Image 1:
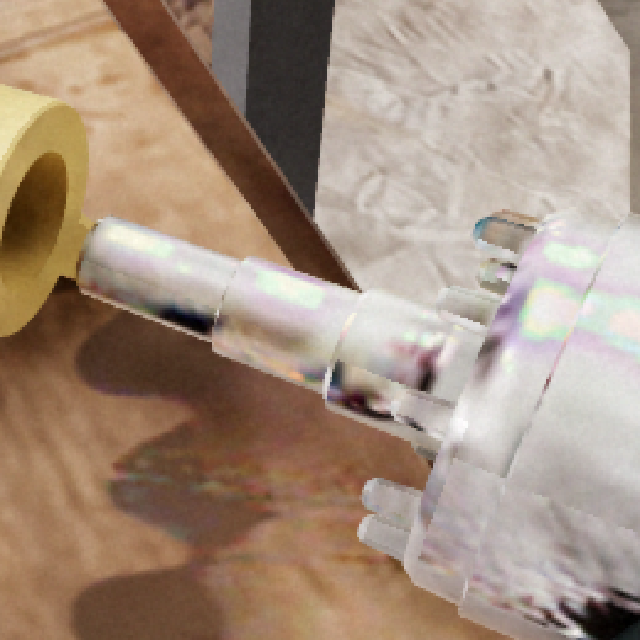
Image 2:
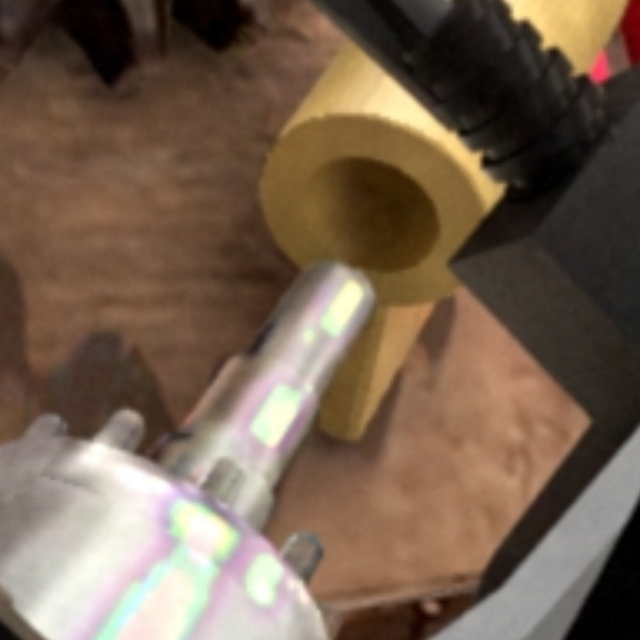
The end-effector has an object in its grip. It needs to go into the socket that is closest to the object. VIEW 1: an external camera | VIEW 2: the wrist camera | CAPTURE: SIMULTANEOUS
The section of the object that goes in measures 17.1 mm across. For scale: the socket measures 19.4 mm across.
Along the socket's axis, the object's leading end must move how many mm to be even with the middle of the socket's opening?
5.7 mm
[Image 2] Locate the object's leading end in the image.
(340, 288)
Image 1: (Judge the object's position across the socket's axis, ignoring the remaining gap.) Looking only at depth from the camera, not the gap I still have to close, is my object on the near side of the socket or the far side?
It's on the far side.
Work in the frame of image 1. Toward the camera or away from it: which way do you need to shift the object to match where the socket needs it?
Toward
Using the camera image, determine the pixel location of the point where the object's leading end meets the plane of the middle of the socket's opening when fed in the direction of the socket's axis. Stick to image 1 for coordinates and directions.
(54, 240)
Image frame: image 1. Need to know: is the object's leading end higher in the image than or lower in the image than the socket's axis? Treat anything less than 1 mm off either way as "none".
Lower
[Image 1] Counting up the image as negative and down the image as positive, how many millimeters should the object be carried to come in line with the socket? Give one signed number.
-1.5 mm
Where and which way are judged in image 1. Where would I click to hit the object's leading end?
(91, 252)
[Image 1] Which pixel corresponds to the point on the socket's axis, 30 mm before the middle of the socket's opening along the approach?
(243, 287)
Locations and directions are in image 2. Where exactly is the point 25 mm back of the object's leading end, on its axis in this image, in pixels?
(258, 411)
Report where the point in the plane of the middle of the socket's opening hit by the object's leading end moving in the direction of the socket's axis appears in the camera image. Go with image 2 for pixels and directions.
(356, 262)
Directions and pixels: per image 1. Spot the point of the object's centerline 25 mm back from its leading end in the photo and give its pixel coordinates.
(259, 313)
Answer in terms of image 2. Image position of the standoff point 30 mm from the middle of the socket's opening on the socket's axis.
(278, 359)
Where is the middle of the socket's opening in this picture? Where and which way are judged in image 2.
(369, 215)
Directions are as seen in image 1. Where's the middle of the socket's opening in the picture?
(34, 222)
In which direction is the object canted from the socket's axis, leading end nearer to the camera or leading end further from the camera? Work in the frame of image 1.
Nearer
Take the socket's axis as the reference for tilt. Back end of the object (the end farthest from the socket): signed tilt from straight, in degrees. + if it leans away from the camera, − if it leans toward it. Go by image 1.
3°
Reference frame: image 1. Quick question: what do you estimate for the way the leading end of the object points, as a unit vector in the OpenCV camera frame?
[-0.87, -0.37, 0.33]
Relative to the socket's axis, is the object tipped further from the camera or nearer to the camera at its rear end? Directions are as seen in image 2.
Further
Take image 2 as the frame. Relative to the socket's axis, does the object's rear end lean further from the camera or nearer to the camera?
Further
